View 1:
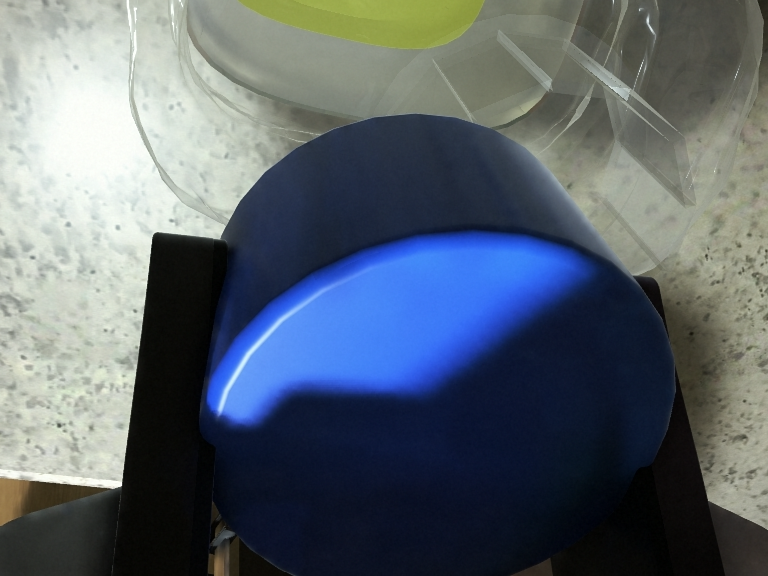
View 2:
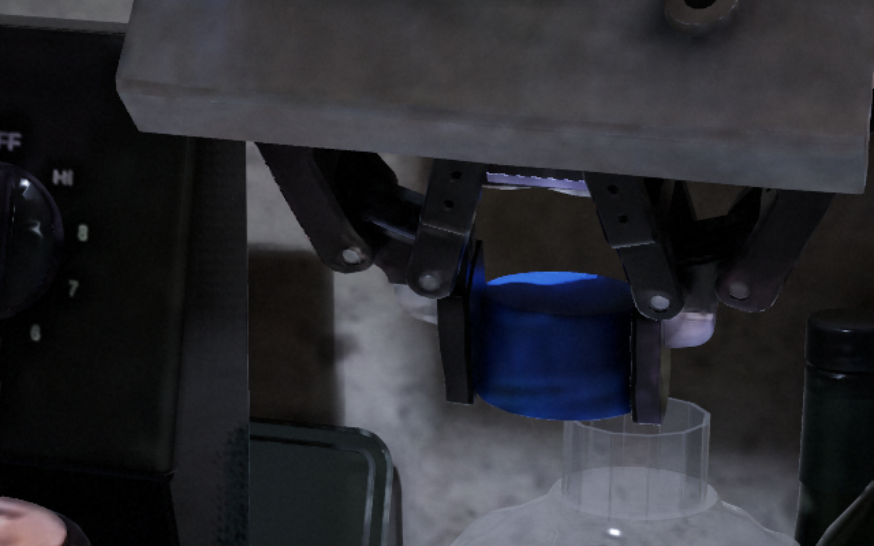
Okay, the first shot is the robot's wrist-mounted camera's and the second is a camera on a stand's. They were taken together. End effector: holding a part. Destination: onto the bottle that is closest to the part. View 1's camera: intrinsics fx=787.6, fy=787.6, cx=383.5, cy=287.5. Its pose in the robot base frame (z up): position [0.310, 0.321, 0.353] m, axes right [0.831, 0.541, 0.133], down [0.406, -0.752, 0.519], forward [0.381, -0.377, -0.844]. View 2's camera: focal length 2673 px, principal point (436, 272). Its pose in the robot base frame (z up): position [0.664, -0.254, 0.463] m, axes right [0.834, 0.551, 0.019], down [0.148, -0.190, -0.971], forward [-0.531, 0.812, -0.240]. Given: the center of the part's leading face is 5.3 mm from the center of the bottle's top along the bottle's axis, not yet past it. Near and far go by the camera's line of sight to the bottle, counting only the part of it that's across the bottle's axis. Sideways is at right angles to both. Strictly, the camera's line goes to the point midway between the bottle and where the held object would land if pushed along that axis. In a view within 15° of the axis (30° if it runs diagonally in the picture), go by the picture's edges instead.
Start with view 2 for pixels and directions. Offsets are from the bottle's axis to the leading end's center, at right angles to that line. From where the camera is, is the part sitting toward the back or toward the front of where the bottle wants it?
front
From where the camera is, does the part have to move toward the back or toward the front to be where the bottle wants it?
back
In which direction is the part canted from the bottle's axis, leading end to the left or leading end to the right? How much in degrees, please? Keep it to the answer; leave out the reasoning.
Left, 1 degree
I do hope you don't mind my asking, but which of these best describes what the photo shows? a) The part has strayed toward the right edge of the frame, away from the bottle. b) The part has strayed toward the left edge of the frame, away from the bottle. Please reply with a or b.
b
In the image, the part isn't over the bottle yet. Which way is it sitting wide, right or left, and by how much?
Left, 18.8 mm
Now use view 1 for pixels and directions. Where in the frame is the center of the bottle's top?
(550, 229)
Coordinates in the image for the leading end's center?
(399, 286)
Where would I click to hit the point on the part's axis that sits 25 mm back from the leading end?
(446, 439)
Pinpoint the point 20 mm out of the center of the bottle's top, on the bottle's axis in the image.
(613, 321)
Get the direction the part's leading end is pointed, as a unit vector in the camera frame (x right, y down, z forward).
[-0.15, -0.53, 0.83]
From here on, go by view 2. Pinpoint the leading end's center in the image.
(561, 395)
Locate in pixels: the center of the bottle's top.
(637, 414)
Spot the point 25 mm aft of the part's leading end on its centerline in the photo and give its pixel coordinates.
(566, 297)
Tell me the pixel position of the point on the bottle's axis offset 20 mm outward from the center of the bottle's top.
(640, 336)
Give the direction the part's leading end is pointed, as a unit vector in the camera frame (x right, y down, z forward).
[-0.03, 0.97, 0.26]
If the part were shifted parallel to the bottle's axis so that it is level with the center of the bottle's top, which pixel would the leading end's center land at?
(560, 416)
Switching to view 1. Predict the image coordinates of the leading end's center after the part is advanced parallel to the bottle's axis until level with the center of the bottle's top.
(392, 263)
